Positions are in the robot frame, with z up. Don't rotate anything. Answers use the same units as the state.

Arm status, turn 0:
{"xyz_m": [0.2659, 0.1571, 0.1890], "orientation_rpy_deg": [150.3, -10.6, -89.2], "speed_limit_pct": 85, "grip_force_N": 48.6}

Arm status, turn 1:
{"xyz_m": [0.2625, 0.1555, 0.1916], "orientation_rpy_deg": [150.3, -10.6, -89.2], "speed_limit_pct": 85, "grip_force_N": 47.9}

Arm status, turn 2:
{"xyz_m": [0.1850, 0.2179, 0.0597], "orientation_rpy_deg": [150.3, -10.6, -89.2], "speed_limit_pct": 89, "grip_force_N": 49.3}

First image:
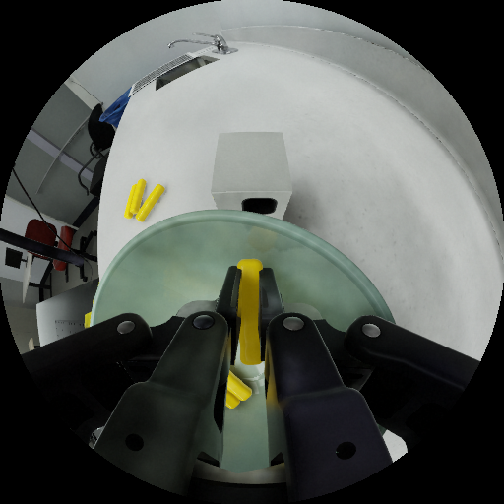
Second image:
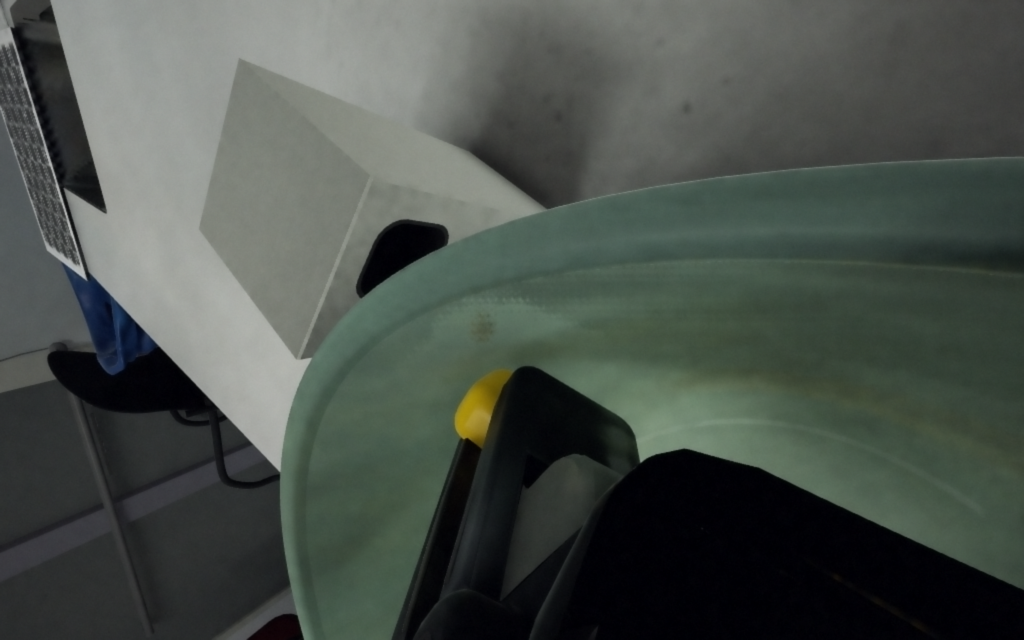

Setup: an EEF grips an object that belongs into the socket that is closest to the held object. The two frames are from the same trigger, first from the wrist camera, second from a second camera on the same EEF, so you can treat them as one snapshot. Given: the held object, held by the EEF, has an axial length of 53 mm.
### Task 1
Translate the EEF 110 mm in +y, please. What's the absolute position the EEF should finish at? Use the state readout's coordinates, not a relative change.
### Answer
[0.1850, 0.3279, 0.0597]
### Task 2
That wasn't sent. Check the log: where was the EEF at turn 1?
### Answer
[0.2625, 0.1555, 0.1916]
